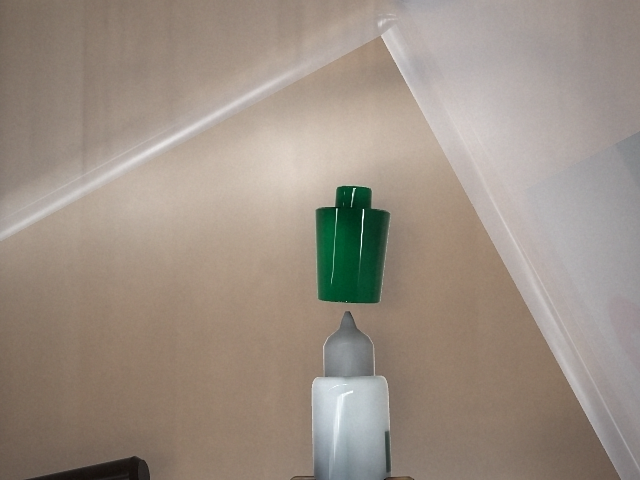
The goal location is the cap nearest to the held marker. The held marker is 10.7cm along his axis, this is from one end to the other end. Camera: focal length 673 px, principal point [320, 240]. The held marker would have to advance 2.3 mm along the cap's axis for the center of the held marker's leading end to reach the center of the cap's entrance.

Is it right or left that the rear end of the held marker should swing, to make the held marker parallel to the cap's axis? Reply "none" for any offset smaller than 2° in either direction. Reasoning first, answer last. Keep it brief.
Leading end at [347, 311]
30 mm back along its center line: [351, 443]
If it were straight, that would be at [341, 439]
The difference has a component of 10.3 px right
At about 4.35 px/mm, that's 10.3 / 4.35 = 2.4 mm
Its rear end leans asin(2.4 / 30) = 5° that way, so its leading end points left
Answer: left
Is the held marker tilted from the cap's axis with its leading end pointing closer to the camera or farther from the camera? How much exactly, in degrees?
9° farther
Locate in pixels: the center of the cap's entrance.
[348, 301]
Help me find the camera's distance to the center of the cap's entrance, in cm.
16.2 cm
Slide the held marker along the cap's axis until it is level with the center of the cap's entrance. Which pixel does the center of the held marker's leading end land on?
[347, 301]
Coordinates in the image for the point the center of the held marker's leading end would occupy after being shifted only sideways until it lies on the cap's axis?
[348, 310]
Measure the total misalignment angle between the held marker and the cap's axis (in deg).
10
